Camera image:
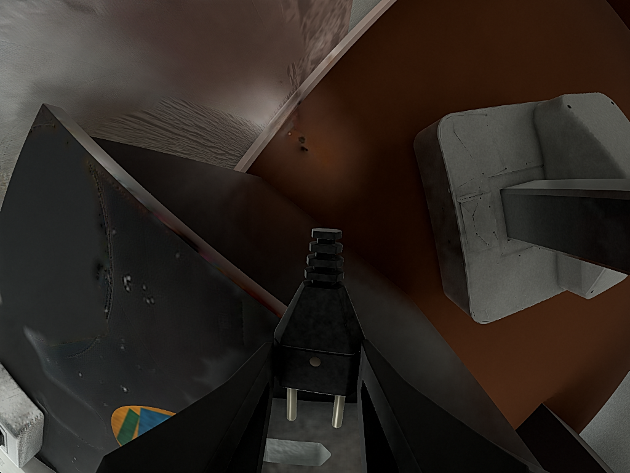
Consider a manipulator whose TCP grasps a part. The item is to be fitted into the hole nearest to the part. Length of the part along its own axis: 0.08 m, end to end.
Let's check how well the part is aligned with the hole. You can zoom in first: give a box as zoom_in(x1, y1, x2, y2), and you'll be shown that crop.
zoom_in(100, 123, 450, 473)
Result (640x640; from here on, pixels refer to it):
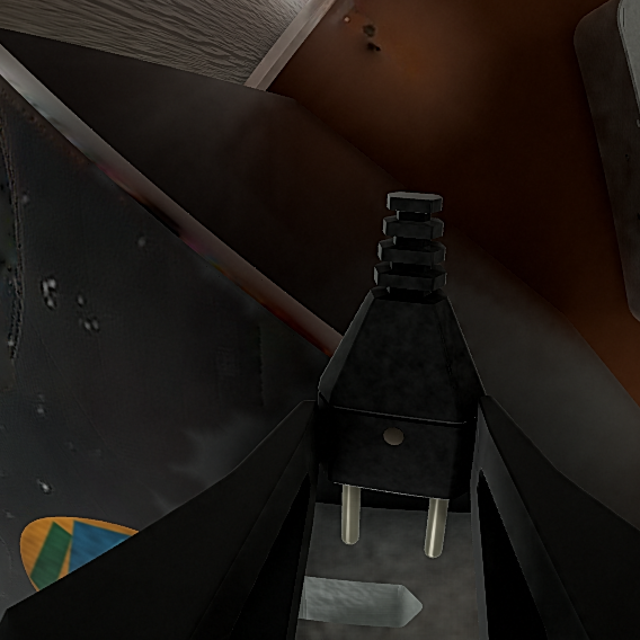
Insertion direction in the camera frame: [-0.07, 0.99, 0.13]
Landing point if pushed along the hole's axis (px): (386, 598)
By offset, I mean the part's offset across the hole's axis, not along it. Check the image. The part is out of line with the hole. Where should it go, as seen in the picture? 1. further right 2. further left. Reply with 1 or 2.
2
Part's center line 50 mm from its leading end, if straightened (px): (408, 353)
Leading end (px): (390, 549)
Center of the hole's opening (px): (349, 601)
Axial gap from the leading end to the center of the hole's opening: 17.2 mm
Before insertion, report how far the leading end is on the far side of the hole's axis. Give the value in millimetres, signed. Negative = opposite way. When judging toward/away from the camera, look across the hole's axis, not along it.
+2.0
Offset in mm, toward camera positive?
-2.0 mm
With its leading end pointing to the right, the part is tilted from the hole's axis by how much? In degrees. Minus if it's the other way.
+0.8
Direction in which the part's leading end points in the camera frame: [-0.06, 0.99, 0.13]
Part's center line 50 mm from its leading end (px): (404, 352)
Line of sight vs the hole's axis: 42.8°
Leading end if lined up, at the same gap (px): (351, 552)
